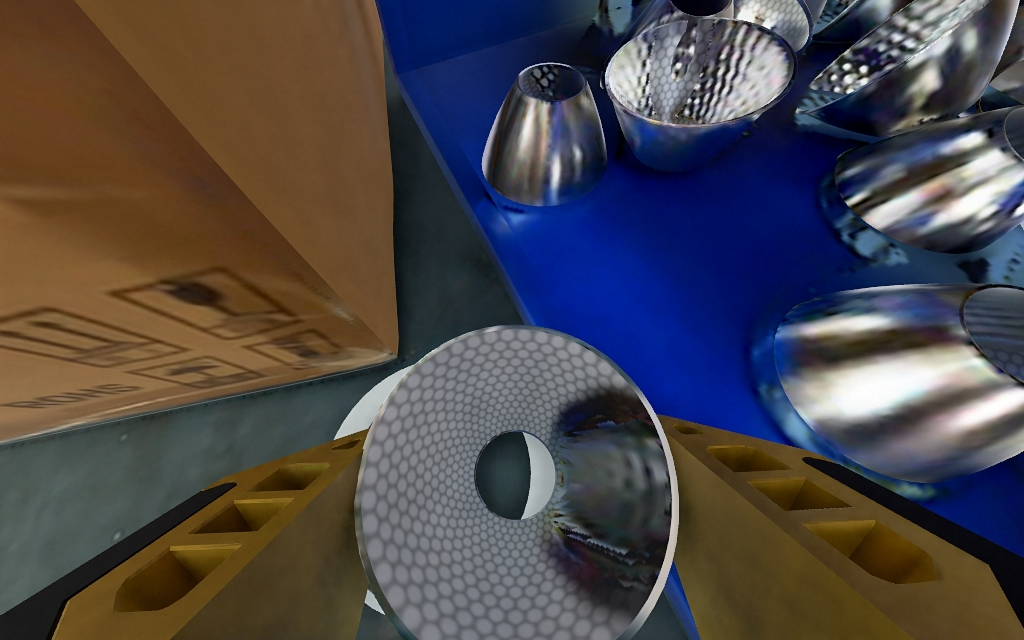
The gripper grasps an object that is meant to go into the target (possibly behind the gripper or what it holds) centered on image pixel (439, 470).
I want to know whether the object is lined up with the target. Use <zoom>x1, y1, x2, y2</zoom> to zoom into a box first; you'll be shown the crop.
<zoom>270, 90, 820, 640</zoom>
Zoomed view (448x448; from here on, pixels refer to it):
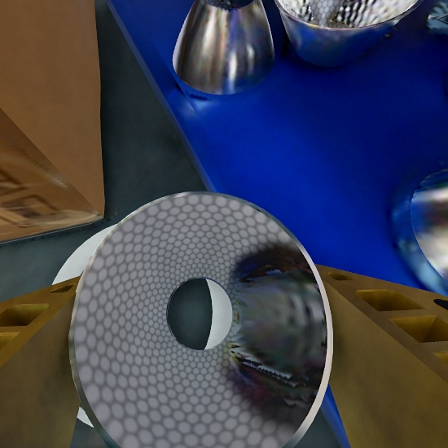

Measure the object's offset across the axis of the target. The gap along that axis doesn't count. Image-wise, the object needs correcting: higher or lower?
Higher

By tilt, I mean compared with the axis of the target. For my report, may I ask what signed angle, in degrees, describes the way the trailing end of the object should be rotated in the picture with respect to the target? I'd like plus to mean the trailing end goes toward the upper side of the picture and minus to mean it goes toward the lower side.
-3.1°

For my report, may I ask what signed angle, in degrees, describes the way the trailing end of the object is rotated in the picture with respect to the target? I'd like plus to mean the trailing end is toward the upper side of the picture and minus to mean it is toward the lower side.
+3.1°

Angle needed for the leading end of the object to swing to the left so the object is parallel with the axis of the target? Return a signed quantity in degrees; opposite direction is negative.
0.0

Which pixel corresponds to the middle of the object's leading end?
[200, 312]

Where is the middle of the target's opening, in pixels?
[137, 310]

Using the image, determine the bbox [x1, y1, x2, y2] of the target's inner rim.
[58, 234, 215, 407]

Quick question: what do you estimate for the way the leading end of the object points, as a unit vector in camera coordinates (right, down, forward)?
[0.01, 0.47, 0.88]

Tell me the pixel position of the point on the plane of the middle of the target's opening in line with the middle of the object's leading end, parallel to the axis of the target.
[199, 311]

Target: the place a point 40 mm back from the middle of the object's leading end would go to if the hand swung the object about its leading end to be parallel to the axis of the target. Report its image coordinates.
[200, 314]
